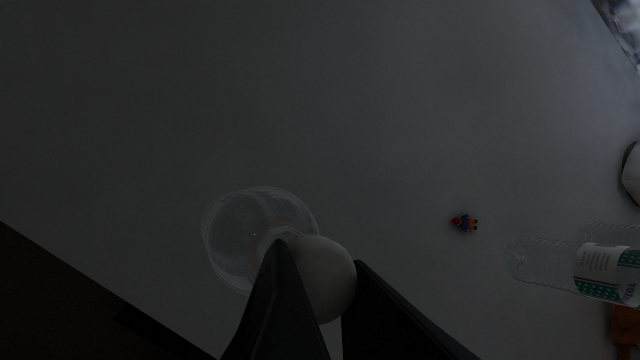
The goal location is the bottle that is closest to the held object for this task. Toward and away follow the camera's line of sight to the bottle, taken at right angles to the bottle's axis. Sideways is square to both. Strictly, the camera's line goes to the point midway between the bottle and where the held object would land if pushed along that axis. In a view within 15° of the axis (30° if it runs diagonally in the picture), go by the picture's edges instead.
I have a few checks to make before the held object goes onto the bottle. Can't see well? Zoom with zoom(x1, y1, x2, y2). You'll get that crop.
zoom(220, 190, 390, 360)
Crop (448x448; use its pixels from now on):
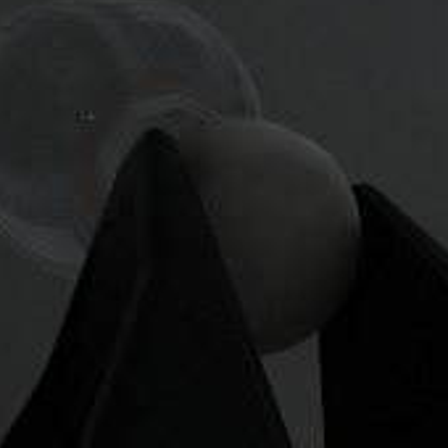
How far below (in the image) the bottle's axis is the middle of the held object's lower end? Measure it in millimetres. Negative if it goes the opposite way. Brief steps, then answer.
Leading end at (233, 223), bottle at (177, 164)
Gap along the axis ≈ 33.1 mm
Pushed straight on, it lands at (167, 182)
Its miss has a component of 20.4 px down in the image
Scale that way ≈ 6.03 px/mm
Offset = 20.4 / 6.03 = 3.4 mm
Final answer: +3.4
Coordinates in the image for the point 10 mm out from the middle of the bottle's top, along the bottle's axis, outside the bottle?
(195, 173)
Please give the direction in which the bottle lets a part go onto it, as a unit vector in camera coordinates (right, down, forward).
[-0.37, 0.06, 0.93]
